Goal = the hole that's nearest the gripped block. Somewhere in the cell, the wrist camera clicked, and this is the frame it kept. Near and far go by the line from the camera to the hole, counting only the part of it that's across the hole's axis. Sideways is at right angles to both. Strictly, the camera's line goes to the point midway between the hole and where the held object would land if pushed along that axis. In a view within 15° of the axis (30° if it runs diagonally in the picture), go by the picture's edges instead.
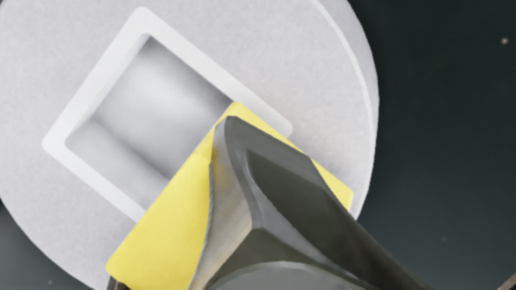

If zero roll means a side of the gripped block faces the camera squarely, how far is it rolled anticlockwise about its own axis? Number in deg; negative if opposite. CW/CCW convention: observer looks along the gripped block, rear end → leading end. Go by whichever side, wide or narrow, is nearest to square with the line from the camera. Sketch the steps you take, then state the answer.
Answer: Across its leading end, its midline runs from [192, 153] to [308, 244]
Square to the camera, that would run from [186, 163] to [315, 234]
So it's rolled about 11° clockwise
Answer: -11

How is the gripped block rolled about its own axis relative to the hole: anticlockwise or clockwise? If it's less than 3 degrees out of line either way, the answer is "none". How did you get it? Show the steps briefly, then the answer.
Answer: Across its leading end, its midline runs from [192, 153] to [308, 244]
Matched to the hole, that would run from [193, 151] to [307, 245]
So it's rolled about 1° anticlockwise
Answer: none

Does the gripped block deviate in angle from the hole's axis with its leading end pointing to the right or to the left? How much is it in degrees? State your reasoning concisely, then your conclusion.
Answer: Leading end at [250, 198]
10 mm back along its center line: [239, 218]
If it were straight, that would be at [241, 218]
The difference has a component of 1.9 px to the left
At about 4.55 px/mm, that's 1.9 / 4.55 = 0.4 mm
Its rear end leans asin(0.4 / 10) = 2° that way, so its leading end points to the right
Answer: 2 degrees right

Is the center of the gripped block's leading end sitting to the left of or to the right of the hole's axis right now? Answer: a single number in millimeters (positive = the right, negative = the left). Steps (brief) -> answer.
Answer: Leading end at [250, 198], hole at [161, 136]
Gap along the axis ≈ 2.4 mm
Pushed straight in, it lands at [252, 194]
Its miss has a component of 107.3 px to the right
Scale that way ≈ 4.25 px/mm
Offset = 107.3 / 4.25 = 25.2 mm
Answer: 25.2
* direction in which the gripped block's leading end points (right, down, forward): [0.28, -0.31, 0.91]
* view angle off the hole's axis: 28 degrees
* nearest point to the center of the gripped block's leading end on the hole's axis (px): [158, 140]
